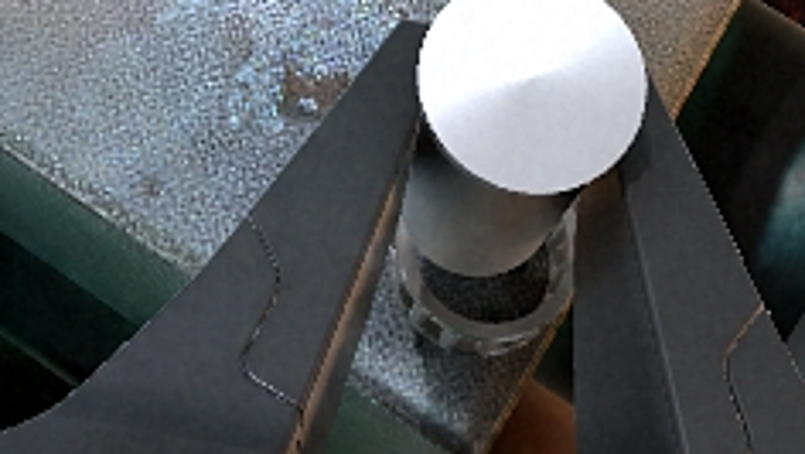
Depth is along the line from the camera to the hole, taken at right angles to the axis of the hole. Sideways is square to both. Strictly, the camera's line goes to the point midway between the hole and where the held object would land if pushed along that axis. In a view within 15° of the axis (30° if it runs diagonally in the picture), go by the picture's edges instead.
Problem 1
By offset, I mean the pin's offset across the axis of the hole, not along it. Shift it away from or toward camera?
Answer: Toward

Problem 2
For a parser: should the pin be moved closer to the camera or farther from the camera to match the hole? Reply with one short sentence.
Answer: It should be moved closer to the camera.

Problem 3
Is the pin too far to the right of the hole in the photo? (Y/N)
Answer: N
